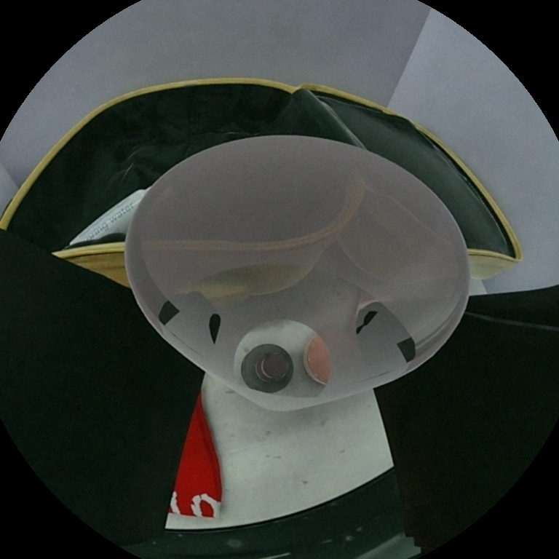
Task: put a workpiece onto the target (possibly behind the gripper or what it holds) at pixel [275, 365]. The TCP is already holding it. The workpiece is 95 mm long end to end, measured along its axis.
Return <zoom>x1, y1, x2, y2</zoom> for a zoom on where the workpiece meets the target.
<zoom>220, 290, 390, 460</zoom>
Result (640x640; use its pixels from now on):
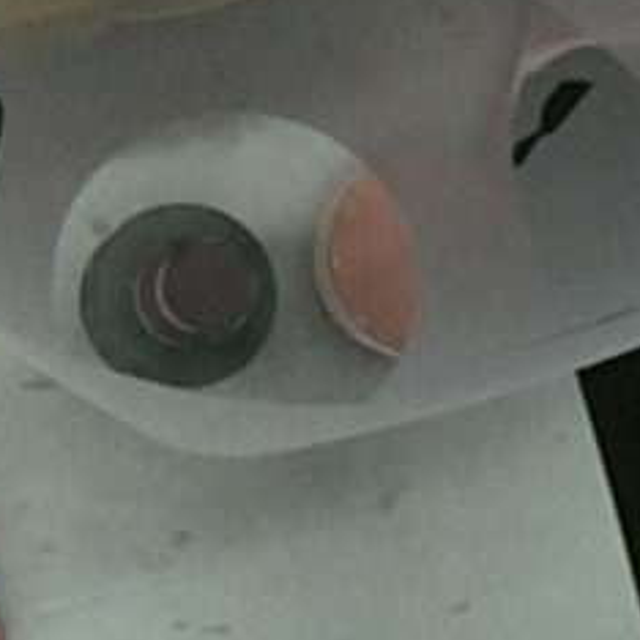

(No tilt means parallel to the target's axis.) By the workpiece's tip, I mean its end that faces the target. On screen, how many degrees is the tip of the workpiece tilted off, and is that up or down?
10°, down

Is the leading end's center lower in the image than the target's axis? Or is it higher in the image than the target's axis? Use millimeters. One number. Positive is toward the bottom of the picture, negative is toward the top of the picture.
0.1

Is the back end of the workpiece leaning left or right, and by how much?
Left, 7°

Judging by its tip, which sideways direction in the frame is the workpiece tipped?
Right
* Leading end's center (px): [236, 275]
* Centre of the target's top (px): [210, 284]
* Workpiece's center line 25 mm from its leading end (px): [244, 221]
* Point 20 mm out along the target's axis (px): [229, 277]
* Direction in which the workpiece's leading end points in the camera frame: [-0.02, 0.58, 0.81]
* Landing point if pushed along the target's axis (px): [211, 285]
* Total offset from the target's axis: 0.2 mm
